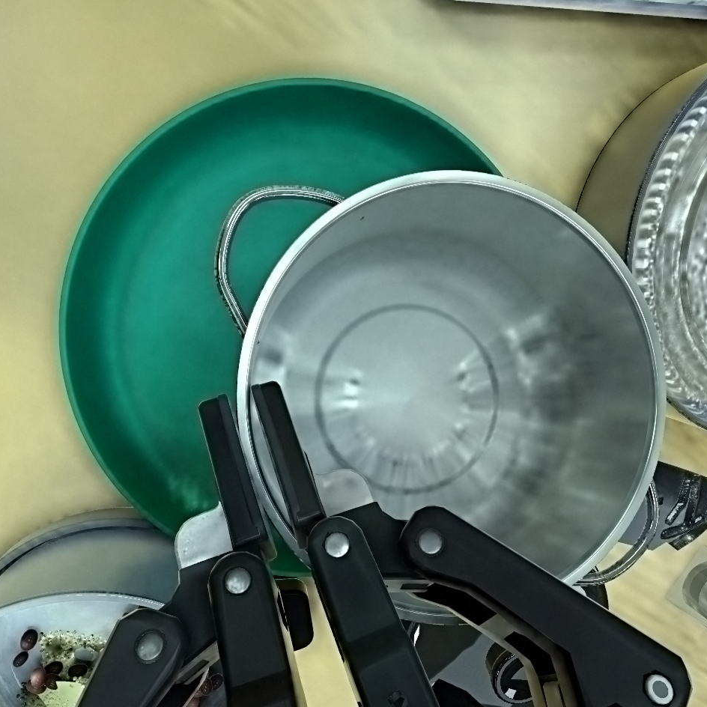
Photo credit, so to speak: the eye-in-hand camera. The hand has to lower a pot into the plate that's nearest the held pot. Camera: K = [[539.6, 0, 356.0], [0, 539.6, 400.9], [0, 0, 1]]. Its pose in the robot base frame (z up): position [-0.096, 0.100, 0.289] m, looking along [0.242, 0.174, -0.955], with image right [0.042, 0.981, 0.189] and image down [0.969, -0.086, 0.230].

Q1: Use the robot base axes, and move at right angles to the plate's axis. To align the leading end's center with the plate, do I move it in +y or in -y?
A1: -y

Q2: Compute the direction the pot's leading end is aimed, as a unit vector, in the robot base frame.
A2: [0.23, -0.02, -0.97]

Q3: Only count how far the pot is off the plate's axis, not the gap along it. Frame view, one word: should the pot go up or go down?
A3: up

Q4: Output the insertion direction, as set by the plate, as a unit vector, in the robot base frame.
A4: [0.00, 0.00, -1.00]

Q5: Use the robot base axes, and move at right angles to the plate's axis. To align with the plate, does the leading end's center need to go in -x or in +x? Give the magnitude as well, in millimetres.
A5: -x, 16.5 mm

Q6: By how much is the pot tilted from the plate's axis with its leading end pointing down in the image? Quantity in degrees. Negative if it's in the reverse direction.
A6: 13

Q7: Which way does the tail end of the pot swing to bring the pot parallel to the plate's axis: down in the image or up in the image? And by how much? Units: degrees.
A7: down, 13°
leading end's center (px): (408, 399)
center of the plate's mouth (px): (328, 353)
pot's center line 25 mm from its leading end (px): (431, 398)
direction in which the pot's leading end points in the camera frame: [-0.19, 0.00, 0.98]

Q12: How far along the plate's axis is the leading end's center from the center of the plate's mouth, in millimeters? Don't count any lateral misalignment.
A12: Can't tell exactly from nearly end-on: roughly 0 to 20 mm. A side view would help.
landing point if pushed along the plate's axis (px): (399, 391)
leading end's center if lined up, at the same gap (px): (334, 359)
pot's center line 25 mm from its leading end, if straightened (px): (430, 416)
